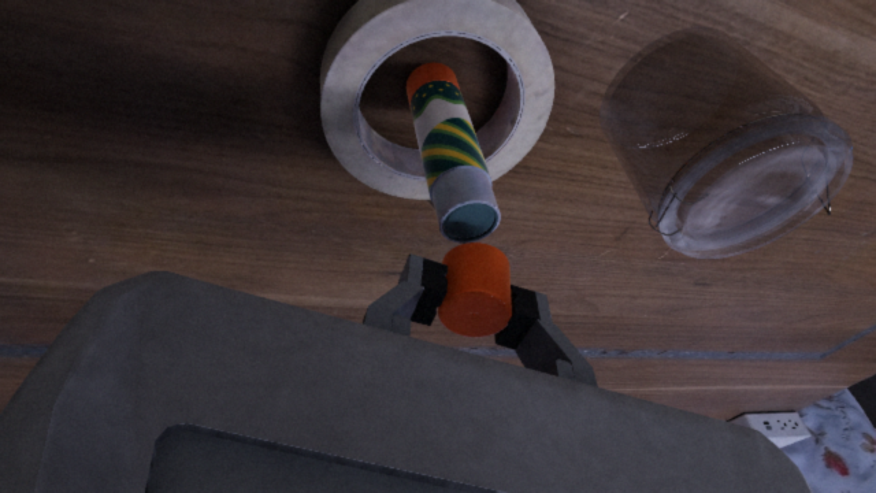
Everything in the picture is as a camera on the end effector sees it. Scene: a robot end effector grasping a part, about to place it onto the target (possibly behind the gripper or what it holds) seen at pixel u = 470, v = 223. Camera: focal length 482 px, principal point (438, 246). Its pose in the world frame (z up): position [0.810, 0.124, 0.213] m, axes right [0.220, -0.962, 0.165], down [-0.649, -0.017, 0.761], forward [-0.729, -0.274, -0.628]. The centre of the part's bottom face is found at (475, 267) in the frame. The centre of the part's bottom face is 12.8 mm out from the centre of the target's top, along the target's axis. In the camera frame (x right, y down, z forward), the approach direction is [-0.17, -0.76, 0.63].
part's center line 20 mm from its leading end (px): (474, 307)
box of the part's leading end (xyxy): [441, 242, 509, 290]
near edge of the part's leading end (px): (469, 242)
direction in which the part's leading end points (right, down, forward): [0.07, -0.68, 0.73]
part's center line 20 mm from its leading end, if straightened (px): (487, 310)
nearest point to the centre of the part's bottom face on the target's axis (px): (477, 248)
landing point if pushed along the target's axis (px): (468, 242)
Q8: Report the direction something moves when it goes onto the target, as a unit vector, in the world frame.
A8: [0.00, 0.00, -1.00]
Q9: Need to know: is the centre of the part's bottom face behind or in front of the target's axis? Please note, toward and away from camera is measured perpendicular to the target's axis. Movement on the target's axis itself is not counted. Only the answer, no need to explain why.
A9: behind
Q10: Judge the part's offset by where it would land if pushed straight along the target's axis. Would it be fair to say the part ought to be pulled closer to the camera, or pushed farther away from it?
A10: pulled
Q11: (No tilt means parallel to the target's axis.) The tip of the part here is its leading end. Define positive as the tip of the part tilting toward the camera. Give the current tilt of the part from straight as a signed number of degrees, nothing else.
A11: -10
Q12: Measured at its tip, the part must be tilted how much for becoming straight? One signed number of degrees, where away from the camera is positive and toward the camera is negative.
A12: -10°
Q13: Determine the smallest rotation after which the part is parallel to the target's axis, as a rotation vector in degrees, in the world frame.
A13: [15, -4, 0]
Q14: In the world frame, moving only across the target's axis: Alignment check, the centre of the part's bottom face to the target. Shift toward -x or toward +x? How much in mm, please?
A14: +x, 11.3 mm
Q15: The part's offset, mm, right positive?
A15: -2.7 mm
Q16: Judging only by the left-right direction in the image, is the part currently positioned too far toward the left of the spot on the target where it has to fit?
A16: Yes
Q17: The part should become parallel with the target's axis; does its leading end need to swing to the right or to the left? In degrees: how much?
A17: left, 12°
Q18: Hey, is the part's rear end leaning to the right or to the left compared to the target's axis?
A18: left
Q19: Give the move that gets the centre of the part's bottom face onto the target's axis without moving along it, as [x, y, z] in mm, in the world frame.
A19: [11.3, 2.5, 0.0]
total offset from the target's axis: 11.6 mm
